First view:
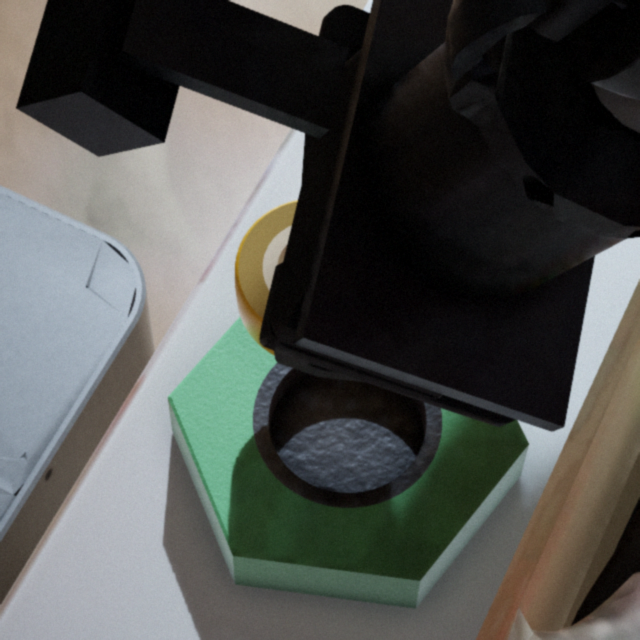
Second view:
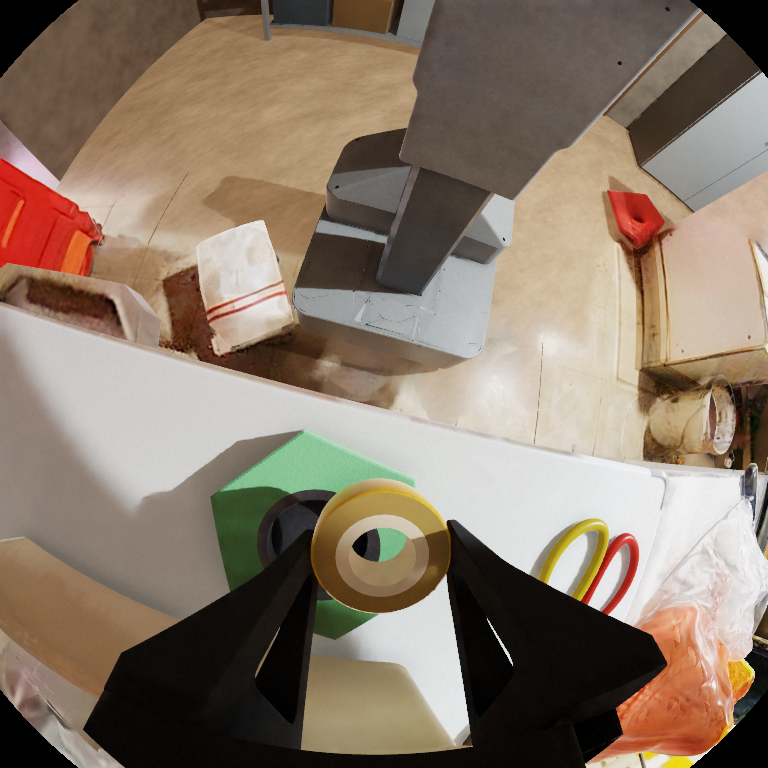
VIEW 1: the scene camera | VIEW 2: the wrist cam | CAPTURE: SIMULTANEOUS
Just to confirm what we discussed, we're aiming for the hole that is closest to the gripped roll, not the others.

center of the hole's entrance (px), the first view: [347, 419]
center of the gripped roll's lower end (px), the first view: [314, 296]
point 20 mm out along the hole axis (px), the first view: [349, 389]
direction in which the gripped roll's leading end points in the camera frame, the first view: [-0.01, 0.41, 0.91]
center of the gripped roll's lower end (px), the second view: [378, 536]
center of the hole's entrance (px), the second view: [318, 548]
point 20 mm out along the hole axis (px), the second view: [316, 568]
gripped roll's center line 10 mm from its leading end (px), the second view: [380, 547]
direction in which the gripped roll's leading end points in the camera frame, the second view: [-0.09, 0.08, 0.99]
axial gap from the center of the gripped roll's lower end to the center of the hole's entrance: 26.7 mm
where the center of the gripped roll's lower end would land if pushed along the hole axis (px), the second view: [370, 515]
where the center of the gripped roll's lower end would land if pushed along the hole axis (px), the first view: [313, 339]

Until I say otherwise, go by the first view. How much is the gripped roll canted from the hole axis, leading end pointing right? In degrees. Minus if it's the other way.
0

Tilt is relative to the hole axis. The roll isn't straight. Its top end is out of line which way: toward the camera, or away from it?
toward

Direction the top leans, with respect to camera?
Toward the camera.

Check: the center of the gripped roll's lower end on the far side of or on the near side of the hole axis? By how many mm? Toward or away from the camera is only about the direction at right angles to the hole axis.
25.0 mm to the far side

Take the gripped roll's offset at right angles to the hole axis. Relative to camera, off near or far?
Far
